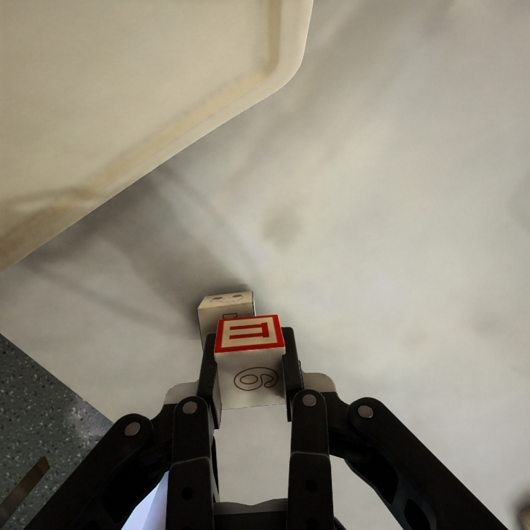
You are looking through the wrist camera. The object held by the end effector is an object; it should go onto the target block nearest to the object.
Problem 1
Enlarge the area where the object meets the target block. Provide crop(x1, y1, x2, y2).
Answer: crop(140, 240, 330, 430)
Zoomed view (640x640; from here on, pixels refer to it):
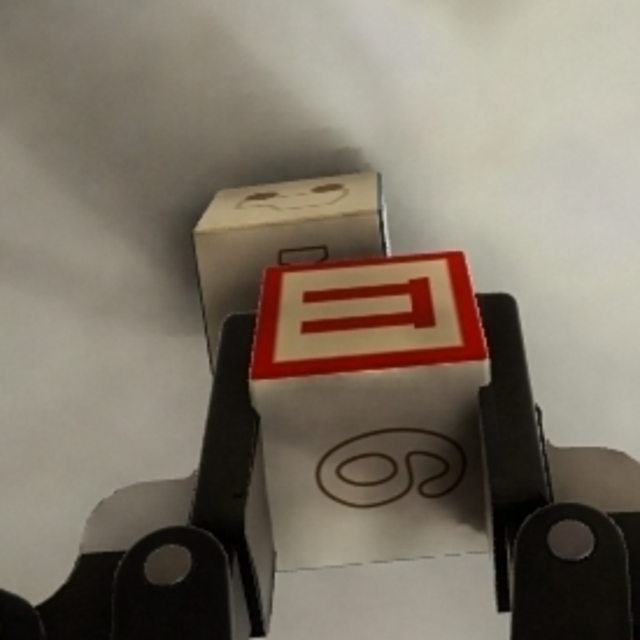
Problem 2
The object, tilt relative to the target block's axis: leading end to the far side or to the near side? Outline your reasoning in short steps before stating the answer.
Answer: If it were straight, the object would be seen about 20° from end-on
It's seen about 31° from end-on
Its tail end leans 31 - 20 = 11° to the far side, so its leading end points to the near side
So: Near side
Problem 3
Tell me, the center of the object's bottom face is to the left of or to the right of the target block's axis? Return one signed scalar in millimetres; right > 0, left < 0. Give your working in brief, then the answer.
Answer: Leading end at (371, 344), target block at (297, 312)
Gap along the axis ≈ 6.0 mm
Pushed straight on, it lands at (372, 331)
Its miss has a component of 75.7 px right
Scale that way ≈ 6.37 px/mm
Offset = 75.7 / 6.37 = 11.9 mm
So: 11.9
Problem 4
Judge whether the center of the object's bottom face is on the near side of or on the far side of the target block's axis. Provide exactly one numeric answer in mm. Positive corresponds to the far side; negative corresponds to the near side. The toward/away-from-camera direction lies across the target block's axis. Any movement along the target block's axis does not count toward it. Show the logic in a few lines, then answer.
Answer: Leading end at (371, 344), target block at (297, 312)
Gap along the axis ≈ 6.0 mm
Pushed straight on, it lands at (372, 331)
Its miss has a component of 11.0 px to the far side
Scale that way ≈ 6.15 px/mm
Offset = 11.0 / 6.15 = 1.8 mm
So: 1.8
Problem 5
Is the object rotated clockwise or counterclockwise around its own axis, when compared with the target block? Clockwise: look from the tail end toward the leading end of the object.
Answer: Clockwise
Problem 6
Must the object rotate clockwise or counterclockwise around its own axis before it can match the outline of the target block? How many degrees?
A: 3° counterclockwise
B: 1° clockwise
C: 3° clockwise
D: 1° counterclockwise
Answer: A
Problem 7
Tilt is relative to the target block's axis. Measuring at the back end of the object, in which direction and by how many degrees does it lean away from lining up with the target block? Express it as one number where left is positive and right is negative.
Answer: -3°
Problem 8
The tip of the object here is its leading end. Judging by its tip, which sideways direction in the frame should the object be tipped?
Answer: Right
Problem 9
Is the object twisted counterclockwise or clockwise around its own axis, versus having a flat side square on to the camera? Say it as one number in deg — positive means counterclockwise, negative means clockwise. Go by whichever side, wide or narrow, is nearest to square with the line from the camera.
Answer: 2
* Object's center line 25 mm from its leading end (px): (376, 445)
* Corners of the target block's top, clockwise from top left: (188, 231), (382, 207), (404, 392), (215, 416)
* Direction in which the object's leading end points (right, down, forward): [-0.07, -0.31, 0.95]
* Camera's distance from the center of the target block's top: 18.1 cm
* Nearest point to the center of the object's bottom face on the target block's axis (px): (295, 325)
